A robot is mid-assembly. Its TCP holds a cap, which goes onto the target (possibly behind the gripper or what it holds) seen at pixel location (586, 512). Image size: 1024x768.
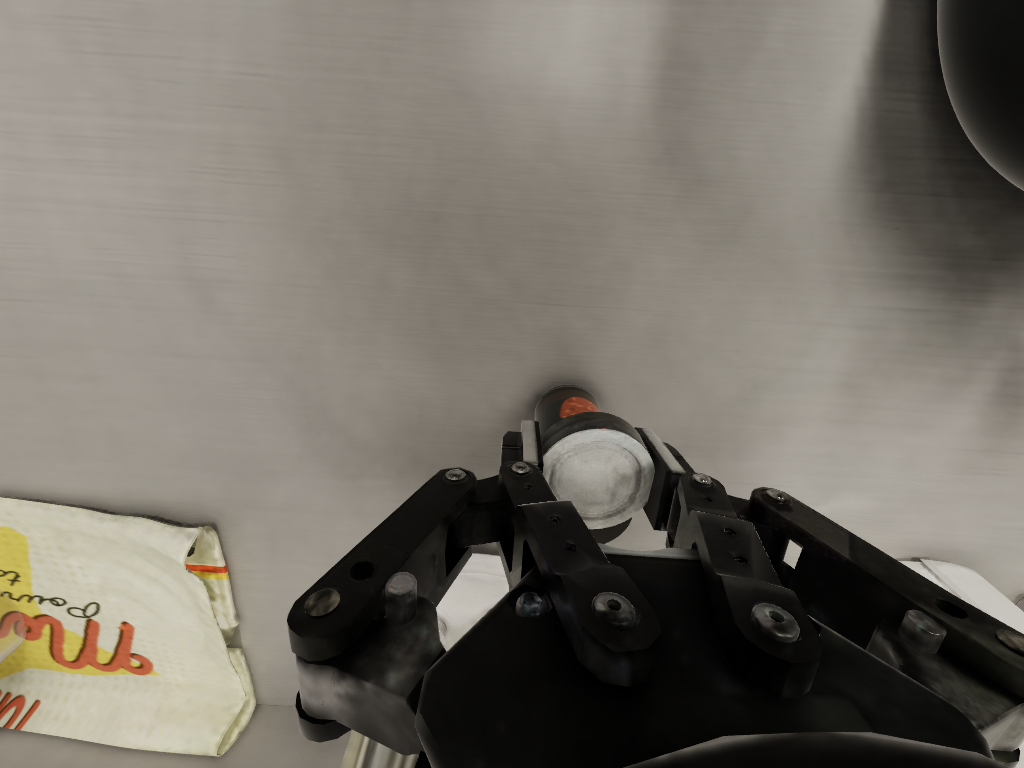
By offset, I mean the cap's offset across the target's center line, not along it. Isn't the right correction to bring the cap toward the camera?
No

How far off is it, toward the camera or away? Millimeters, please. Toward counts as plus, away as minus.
+35.1 mm
